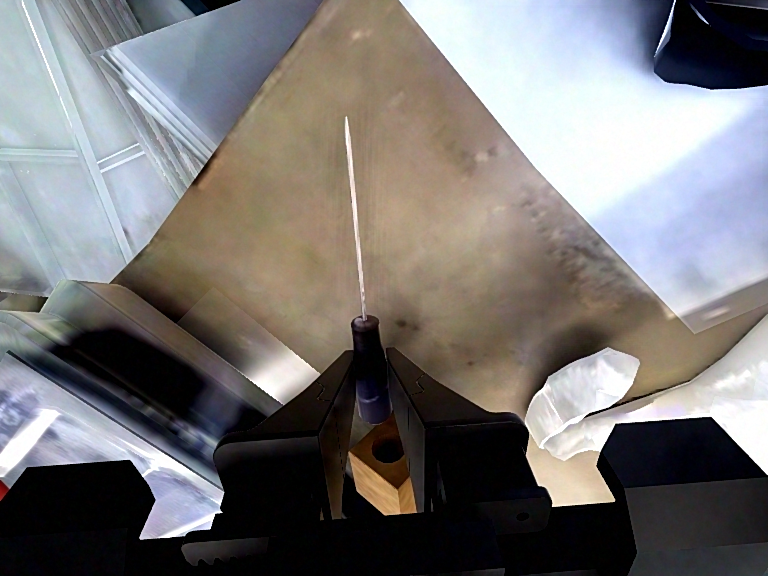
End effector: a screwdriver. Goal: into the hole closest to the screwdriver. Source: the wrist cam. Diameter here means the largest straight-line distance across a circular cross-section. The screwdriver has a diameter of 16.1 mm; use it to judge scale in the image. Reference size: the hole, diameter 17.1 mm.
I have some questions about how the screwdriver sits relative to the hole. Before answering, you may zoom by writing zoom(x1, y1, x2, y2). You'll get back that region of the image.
zoom(310, 310, 480, 480)
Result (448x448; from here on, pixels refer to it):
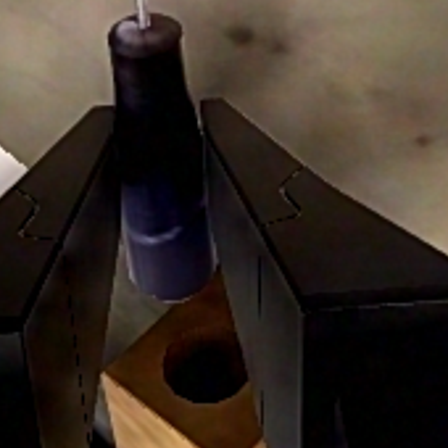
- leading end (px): (174, 282)
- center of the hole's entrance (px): (207, 363)
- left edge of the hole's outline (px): (162, 370)
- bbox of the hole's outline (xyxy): [162, 325, 252, 403]
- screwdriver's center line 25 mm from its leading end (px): (162, 180)
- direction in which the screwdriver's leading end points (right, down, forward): [0.07, 0.85, 0.52]
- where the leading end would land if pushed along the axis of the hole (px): (183, 344)
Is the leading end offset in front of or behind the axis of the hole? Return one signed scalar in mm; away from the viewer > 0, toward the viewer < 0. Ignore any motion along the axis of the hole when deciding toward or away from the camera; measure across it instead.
4.9
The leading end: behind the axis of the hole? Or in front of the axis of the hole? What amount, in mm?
behind, 4.9 mm
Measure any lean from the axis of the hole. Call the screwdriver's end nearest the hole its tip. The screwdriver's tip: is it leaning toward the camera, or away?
toward
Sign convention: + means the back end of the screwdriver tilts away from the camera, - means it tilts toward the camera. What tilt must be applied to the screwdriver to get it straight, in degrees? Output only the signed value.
-1.7
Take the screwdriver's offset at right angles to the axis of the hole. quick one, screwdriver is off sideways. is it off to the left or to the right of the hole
to the left
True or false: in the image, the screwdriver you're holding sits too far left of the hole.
True
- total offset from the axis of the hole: 6.4 mm
